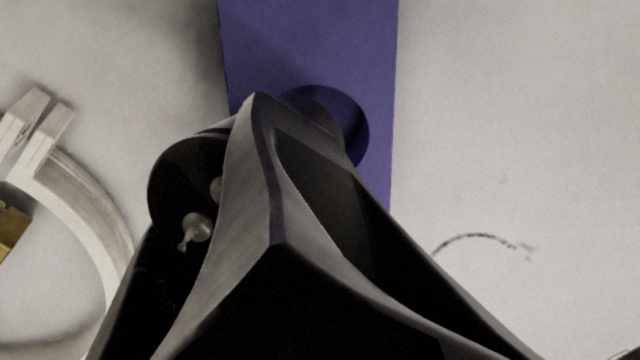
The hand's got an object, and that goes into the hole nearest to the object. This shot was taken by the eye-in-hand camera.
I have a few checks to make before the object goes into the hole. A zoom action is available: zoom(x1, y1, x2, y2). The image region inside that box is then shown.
zoom(150, 20, 490, 360)
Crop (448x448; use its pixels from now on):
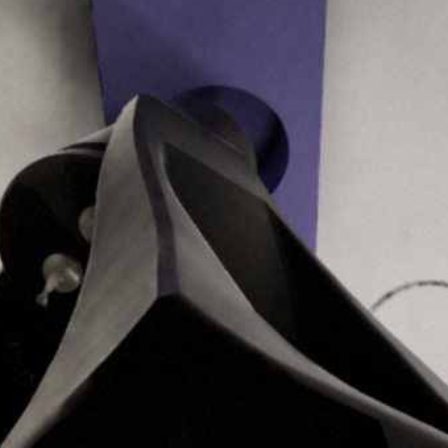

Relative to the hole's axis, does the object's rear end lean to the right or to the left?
left

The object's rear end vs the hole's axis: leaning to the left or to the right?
left

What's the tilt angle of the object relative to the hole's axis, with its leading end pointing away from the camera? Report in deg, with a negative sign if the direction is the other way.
13

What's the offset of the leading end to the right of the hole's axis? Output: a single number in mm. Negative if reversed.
-5

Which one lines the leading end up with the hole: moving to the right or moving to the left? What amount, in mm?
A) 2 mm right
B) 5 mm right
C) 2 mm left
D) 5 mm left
B

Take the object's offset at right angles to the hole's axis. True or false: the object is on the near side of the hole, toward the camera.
True

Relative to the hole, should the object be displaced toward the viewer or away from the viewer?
Away from the viewer

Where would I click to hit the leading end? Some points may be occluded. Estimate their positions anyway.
[191, 165]

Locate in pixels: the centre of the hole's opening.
[215, 155]

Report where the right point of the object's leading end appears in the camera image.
[258, 170]

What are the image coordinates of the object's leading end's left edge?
[127, 160]

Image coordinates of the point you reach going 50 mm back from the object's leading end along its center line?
[76, 252]

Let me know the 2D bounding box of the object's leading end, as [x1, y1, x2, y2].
[127, 96, 258, 230]

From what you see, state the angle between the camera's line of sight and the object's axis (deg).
24°

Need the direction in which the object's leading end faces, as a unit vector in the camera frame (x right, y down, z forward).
[0.29, -0.30, 0.91]

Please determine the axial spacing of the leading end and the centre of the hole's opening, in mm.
10 mm

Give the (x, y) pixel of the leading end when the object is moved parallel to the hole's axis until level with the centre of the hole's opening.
[191, 143]

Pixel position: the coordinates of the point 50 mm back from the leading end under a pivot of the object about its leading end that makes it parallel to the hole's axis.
[188, 327]

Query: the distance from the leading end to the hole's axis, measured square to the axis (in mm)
6 mm
